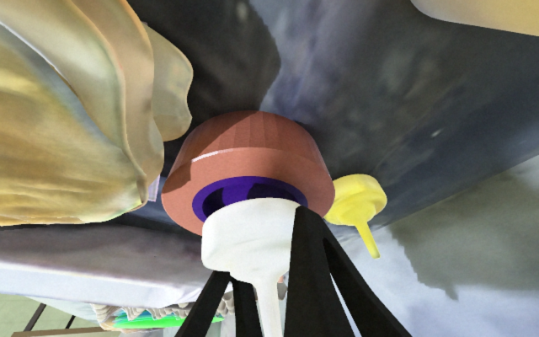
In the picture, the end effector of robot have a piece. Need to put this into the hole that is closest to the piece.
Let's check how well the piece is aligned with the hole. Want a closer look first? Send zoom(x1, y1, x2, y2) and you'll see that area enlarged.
zoom(110, 77, 370, 337)
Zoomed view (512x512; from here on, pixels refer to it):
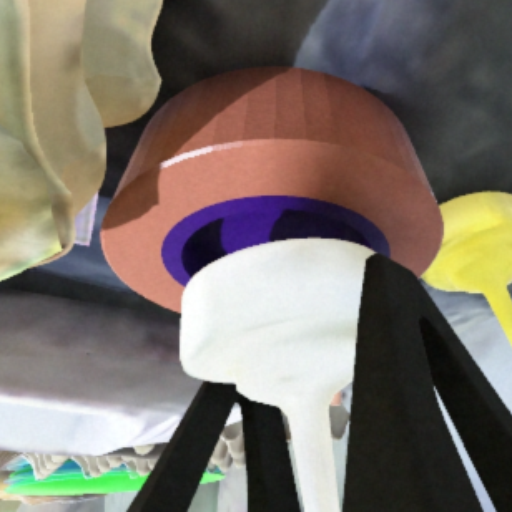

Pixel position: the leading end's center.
[290, 288]

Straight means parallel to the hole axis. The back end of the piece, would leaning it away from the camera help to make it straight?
No

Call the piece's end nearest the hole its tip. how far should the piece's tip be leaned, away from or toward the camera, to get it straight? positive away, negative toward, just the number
+3°

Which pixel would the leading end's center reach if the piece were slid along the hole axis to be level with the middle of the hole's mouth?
[290, 258]

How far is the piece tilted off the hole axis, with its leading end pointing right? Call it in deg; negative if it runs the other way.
-7

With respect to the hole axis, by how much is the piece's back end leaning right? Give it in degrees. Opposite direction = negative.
7

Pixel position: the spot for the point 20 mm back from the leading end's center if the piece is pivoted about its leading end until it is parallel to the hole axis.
[292, 367]

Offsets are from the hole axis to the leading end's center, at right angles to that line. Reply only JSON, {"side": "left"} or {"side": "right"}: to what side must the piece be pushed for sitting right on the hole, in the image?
{"side": "left"}

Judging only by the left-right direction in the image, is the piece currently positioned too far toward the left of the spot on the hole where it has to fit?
No

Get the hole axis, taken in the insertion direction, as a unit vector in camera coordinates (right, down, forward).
[-0.07, -0.72, 0.69]

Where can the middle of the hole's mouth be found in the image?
[281, 266]

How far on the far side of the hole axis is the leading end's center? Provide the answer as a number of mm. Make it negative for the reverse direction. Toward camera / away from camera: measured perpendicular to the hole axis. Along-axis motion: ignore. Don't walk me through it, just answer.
-4.4

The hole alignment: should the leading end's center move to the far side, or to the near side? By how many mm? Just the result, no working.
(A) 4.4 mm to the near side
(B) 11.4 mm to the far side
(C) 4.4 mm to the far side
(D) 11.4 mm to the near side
C

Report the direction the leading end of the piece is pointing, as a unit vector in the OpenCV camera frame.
[-0.18, -0.75, 0.63]
